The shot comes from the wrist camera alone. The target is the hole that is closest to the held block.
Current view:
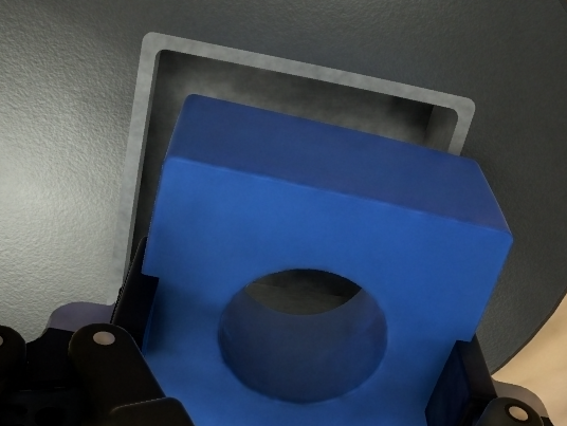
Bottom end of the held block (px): (301, 254)
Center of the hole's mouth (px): (280, 214)
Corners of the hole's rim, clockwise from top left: (155, 46), (463, 109), (379, 346), (118, 307)
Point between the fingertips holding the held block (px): (297, 285)
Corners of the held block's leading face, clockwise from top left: (185, 89), (484, 159), (395, 387), (139, 338)
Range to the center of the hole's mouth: 21.4 cm
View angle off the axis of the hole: 30 deg
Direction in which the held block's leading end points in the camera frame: [-0.01, -0.50, 0.87]
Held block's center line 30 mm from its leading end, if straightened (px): (308, 322)
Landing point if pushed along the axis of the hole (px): (300, 245)

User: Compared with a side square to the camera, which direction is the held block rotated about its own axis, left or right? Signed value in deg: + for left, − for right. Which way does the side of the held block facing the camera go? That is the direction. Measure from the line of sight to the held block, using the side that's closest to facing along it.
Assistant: -14

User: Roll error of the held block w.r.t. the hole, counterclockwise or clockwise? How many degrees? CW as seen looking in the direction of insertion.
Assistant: Clockwise, 1 deg

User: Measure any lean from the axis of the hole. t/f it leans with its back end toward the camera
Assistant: true

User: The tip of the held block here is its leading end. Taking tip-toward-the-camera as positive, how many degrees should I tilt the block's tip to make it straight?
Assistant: 2 degrees

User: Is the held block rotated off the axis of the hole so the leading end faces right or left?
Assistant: Right

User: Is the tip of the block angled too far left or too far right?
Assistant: Too far right

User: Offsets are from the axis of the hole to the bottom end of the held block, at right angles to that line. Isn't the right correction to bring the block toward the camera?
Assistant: Yes

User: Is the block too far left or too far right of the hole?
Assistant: right
